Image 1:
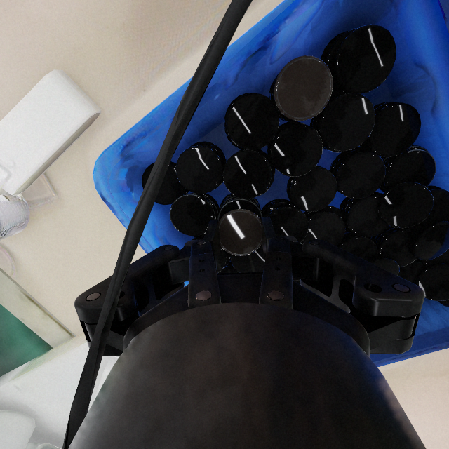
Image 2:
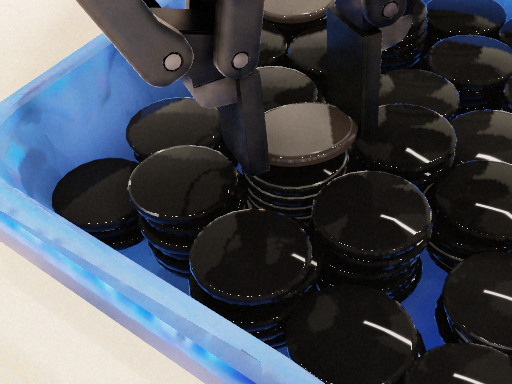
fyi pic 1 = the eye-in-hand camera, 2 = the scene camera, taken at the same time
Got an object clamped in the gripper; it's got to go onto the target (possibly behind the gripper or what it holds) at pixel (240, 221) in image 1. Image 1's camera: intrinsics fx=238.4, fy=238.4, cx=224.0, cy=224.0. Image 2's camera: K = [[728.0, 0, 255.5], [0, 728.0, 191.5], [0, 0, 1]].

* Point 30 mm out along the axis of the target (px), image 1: [240, 236]
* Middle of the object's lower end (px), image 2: [300, 136]

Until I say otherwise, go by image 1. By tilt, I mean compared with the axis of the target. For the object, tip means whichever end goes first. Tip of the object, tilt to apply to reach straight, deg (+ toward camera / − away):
10°

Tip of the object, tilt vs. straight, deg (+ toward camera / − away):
-10°
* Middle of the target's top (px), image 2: [294, 149]
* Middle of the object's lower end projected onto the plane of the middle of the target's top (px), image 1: [240, 227]

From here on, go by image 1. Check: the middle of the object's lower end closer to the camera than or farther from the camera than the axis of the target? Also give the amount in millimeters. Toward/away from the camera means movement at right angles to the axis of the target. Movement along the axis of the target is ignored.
5.6 mm farther

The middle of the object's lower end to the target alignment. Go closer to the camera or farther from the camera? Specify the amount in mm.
5.6 mm closer
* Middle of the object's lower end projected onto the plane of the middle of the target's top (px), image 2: [301, 159]

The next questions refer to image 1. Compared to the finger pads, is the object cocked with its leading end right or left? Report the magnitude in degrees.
Hard to tell from this view: probably between 13 degrees left and 38 degrees right. A closer look or another angle would help.
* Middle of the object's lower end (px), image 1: [240, 232]
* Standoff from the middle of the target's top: 9.8 mm
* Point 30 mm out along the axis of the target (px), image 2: [291, 75]
